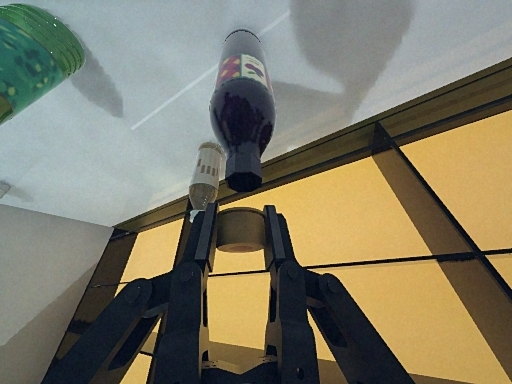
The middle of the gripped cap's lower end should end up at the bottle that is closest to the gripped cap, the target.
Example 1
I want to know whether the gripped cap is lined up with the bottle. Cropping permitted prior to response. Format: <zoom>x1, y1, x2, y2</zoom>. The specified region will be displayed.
<zoom>170, 130, 300, 260</zoom>
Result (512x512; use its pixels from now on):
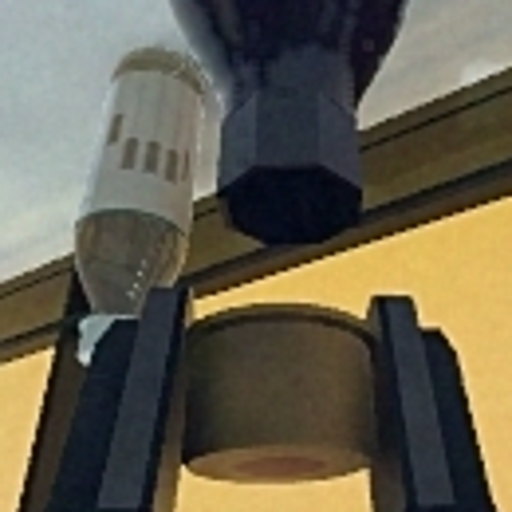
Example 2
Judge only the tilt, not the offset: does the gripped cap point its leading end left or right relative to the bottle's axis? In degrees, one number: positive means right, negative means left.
-0.2
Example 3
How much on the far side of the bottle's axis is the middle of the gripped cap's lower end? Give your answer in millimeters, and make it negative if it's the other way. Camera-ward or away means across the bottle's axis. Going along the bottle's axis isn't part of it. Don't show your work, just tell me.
11.3
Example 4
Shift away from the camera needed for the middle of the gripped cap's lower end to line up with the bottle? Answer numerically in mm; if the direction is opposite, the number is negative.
-11.3
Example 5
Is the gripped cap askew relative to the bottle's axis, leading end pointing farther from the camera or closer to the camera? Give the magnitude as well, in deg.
0.0°
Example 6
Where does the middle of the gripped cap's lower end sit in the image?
[281, 344]
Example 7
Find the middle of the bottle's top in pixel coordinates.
[291, 209]
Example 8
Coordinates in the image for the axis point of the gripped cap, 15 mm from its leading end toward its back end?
[280, 434]
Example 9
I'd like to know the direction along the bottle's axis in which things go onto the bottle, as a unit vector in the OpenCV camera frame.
[-0.04, -0.85, 0.53]
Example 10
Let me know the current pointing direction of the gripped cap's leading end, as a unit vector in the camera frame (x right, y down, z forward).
[-0.04, -0.85, 0.53]
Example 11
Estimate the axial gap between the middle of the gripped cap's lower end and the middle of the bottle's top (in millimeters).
20.4 mm
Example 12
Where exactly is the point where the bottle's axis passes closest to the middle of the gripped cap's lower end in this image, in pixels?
[290, 316]
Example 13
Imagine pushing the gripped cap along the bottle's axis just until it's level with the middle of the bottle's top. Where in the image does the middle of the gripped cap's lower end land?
[282, 243]
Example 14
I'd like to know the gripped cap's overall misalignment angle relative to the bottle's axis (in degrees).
0.2°
